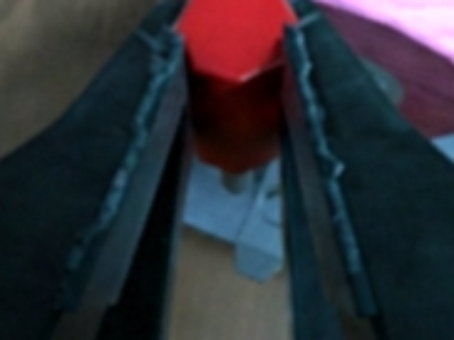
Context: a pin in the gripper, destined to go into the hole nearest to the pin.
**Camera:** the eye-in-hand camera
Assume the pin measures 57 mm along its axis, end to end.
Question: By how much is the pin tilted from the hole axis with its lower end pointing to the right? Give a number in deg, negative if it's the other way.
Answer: -1

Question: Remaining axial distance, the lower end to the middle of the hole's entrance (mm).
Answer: Can't tell exactly from nearly end-on: roughly 3 to 18 mm. A look from the side would settle it.

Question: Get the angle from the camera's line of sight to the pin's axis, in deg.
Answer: 21

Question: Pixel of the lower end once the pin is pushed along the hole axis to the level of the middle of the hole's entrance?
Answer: [236, 197]

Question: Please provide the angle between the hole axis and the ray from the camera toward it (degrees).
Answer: 9

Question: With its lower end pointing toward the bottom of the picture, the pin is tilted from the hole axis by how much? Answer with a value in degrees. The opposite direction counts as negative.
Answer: 11

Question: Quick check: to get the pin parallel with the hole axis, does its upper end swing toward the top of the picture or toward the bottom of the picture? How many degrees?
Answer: 11° down

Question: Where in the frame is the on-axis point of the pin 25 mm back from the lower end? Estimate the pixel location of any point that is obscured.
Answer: [236, 136]

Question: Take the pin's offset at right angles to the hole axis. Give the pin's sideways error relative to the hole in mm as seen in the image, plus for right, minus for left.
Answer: -8.7 mm

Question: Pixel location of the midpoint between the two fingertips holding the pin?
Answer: [239, 28]

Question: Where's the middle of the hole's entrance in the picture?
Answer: [280, 204]

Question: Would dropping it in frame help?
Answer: Yes

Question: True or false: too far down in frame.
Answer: False

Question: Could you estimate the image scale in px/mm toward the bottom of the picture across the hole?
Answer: 4.8
